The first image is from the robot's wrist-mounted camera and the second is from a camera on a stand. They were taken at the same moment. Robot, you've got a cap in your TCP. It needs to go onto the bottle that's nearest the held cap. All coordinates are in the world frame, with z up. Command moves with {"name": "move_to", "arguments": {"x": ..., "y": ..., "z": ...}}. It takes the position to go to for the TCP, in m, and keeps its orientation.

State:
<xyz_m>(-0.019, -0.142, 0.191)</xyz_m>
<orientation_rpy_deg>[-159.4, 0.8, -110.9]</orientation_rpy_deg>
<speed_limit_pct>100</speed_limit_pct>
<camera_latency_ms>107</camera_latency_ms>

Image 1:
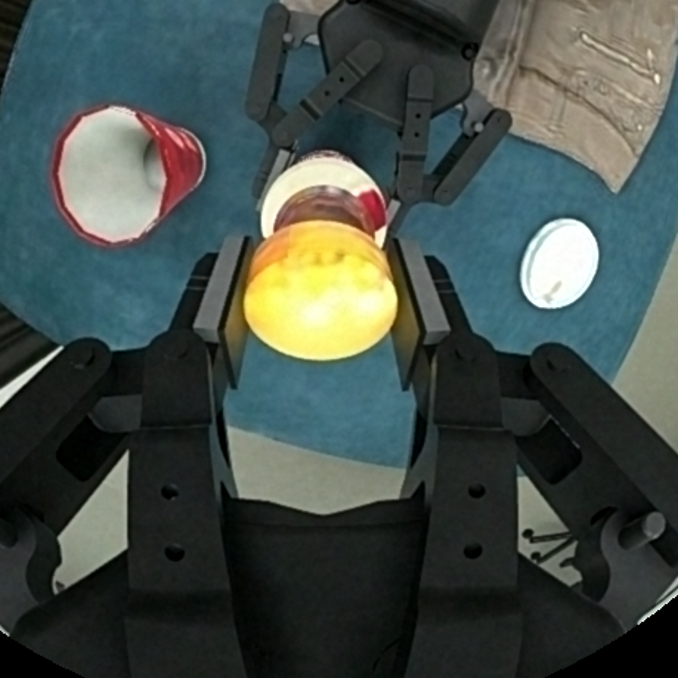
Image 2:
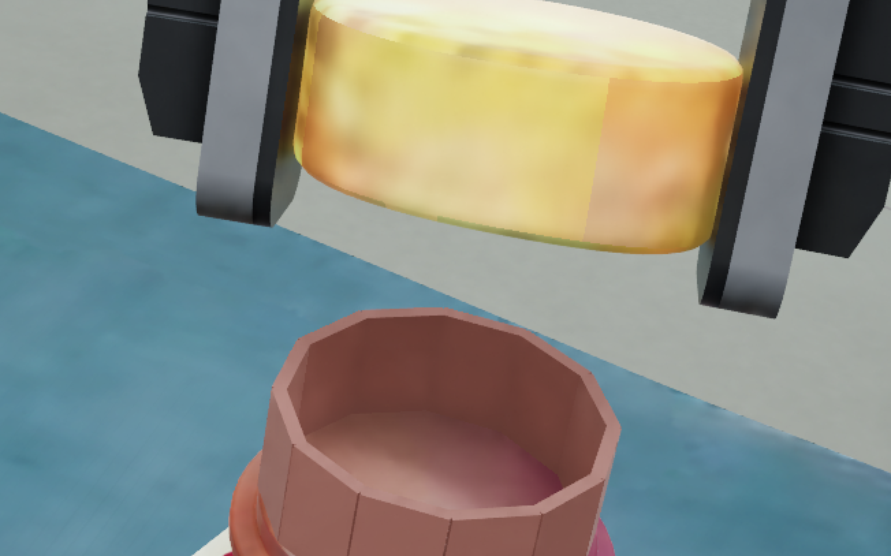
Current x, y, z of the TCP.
(-0.019, -0.142, 0.191)

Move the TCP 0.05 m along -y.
{"name": "move_to", "arguments": {"x": -0.019, "y": -0.192, "z": 0.191}}

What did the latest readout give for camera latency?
107 ms
